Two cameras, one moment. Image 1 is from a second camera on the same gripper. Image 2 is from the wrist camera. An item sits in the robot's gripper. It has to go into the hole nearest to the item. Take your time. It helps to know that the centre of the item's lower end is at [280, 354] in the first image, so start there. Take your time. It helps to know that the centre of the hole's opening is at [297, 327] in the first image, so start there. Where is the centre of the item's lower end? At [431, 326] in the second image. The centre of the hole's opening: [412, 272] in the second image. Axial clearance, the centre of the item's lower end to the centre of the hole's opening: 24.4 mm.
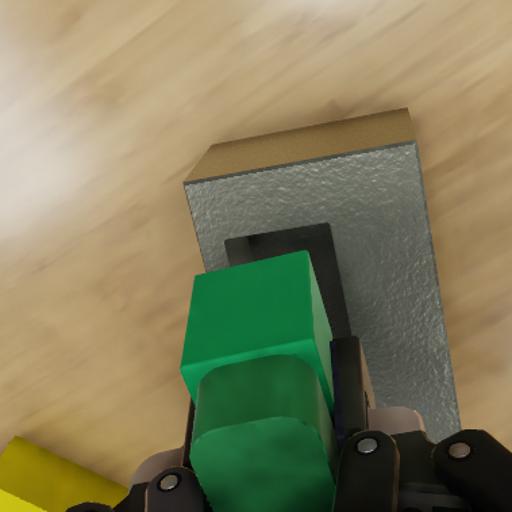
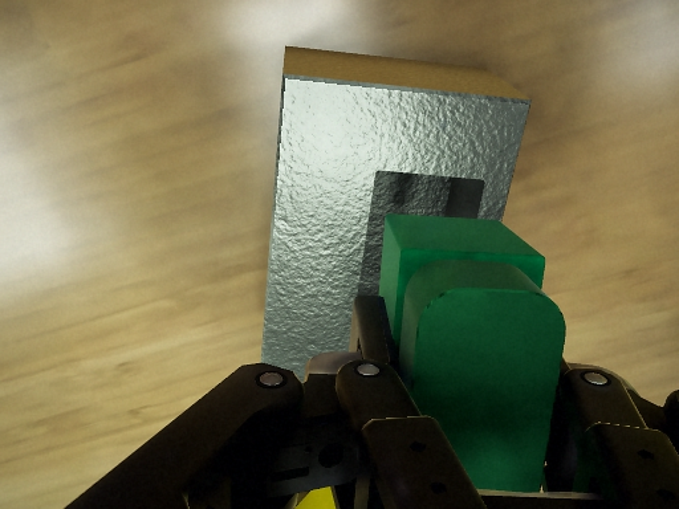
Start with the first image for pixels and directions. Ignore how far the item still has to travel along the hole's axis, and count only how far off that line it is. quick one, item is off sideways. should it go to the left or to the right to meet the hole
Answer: to the right
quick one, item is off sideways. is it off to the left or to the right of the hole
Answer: to the left
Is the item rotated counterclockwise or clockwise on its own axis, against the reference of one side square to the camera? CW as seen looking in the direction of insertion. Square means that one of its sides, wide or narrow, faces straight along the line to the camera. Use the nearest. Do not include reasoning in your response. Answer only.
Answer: Counterclockwise
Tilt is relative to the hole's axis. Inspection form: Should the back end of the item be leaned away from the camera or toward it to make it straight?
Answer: The back end should be leaned 9° toward the camera.
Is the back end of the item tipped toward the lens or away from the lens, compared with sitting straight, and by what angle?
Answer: Away from the lens, 9°
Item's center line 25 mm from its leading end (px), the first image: [281, 415]
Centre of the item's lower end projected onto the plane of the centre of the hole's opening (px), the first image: [288, 316]
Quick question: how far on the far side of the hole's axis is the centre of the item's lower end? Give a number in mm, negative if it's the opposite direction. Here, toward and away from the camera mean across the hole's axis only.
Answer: -3.0
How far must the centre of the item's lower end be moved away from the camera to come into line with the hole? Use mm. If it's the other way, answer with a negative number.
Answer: 3.0
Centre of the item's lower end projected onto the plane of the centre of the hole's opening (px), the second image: [417, 284]
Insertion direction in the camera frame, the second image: [-0.06, -0.44, 0.89]
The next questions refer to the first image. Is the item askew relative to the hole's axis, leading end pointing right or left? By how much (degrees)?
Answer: 7° left
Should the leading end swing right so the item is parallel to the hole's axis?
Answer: Yes
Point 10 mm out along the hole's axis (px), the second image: [418, 288]
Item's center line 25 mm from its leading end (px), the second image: [447, 363]
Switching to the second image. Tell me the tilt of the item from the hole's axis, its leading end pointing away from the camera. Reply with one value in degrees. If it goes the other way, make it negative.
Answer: 12
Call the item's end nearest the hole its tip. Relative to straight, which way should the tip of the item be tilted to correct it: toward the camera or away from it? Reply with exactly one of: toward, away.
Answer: toward
